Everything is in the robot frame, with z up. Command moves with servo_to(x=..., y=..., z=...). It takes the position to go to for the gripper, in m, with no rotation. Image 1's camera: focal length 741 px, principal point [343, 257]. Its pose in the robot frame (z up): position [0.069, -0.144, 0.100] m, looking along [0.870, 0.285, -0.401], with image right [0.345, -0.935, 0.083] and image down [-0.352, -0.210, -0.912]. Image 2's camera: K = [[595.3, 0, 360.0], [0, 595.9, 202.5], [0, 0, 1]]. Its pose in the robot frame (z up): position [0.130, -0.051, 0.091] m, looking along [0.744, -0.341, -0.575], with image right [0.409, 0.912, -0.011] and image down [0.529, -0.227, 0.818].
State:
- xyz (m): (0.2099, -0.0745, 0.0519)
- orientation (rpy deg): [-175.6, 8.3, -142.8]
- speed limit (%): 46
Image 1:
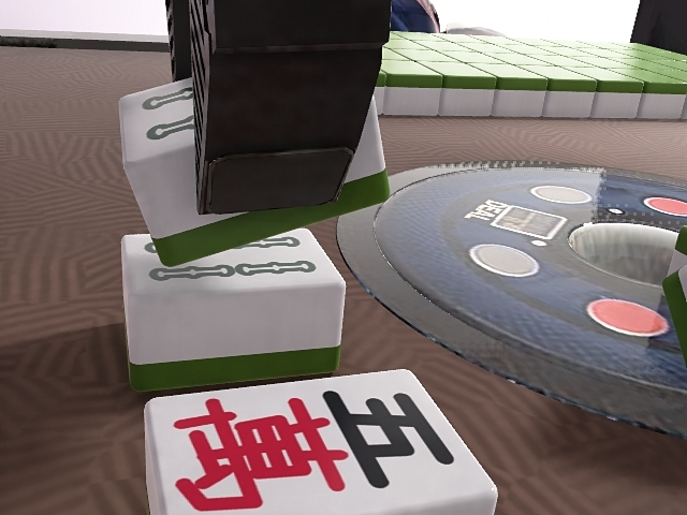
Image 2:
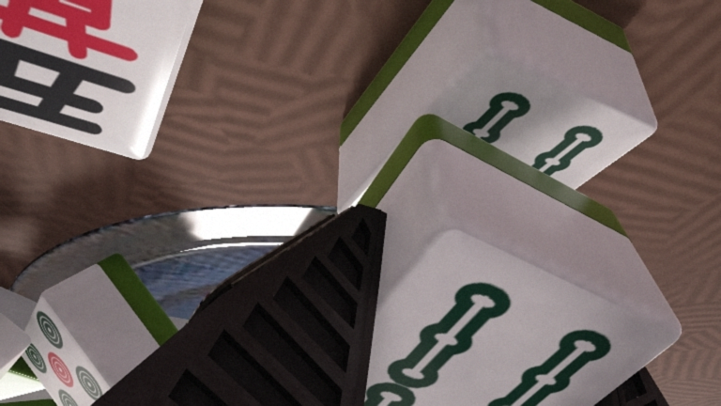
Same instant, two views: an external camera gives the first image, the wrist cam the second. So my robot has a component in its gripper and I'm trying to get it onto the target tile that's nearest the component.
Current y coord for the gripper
-0.0745 m
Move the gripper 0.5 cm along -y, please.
servo_to(x=0.2099, y=-0.0795, z=0.0519)
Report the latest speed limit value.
46%
